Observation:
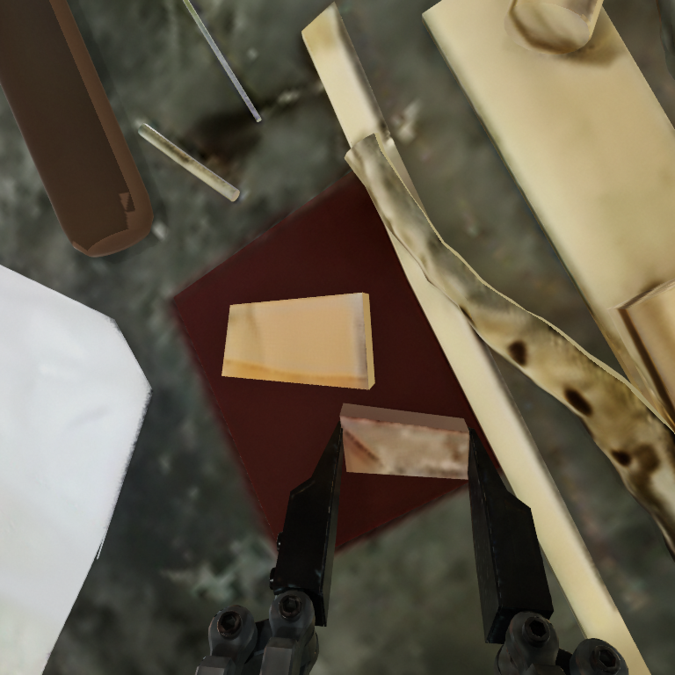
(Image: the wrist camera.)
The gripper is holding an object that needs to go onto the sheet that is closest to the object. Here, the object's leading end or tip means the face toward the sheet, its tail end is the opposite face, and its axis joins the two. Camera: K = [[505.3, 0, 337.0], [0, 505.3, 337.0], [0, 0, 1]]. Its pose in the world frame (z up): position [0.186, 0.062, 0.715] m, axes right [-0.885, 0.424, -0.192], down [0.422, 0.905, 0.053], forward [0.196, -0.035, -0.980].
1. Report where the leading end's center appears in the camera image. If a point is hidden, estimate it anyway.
(403, 432)
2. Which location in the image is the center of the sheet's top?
(321, 375)
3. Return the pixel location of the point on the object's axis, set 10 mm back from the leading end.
(404, 443)
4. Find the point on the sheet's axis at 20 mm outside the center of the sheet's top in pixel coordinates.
(308, 383)
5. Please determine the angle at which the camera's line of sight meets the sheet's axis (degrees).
14.8
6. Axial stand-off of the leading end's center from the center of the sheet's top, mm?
Hard to tell when looking along the axis: roughly 0 to 20 mm. A side view would settle it.
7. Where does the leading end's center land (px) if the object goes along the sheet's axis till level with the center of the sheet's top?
(405, 426)
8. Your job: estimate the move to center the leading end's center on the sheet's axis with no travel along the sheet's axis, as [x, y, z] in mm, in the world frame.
[20.2, -29.4, 0.0]
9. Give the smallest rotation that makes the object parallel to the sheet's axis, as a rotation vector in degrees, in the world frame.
[8, 2, 0]
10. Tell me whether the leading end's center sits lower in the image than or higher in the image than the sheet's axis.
Lower
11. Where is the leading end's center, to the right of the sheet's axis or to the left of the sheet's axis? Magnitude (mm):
30.9 mm right
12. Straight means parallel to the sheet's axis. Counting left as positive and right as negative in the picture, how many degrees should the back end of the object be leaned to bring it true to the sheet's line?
5.0°
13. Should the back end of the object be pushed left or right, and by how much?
Left, 5.0°
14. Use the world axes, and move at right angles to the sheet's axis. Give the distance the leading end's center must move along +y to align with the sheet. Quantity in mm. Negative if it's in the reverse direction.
-29.4
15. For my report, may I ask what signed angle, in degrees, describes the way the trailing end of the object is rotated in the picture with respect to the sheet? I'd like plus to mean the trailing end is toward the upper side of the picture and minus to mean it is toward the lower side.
-6.7°
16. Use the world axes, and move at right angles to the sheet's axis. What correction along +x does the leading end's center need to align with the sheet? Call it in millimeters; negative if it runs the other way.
20.2
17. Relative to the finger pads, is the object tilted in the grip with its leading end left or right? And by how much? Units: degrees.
0.4° right
